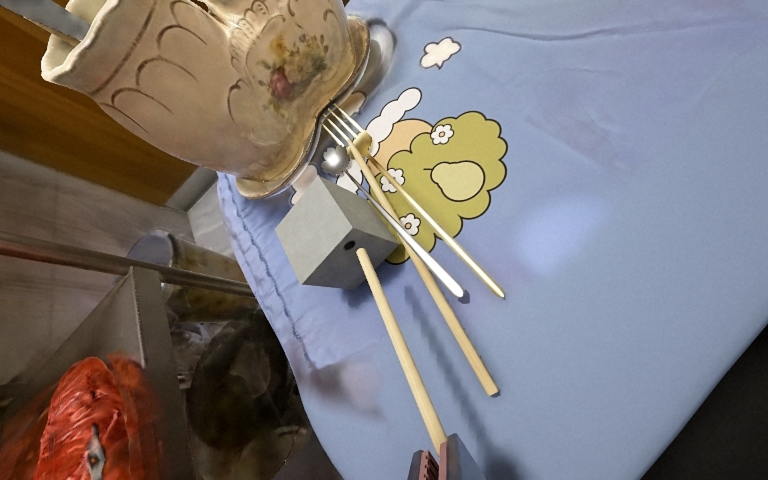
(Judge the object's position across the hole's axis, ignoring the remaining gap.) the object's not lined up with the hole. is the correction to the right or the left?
to the left
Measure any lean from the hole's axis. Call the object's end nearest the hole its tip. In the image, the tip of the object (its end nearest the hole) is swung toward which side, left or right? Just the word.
right
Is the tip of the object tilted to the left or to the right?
The tip is tilted to the right.
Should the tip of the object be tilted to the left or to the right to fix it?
The tip should be tilted to the left.
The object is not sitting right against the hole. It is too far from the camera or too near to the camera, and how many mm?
Too near to the camera, by 4.7 mm.
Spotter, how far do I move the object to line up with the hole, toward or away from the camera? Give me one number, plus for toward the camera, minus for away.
-4.7 mm
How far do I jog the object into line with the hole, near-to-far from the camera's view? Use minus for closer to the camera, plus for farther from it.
+4.7 mm
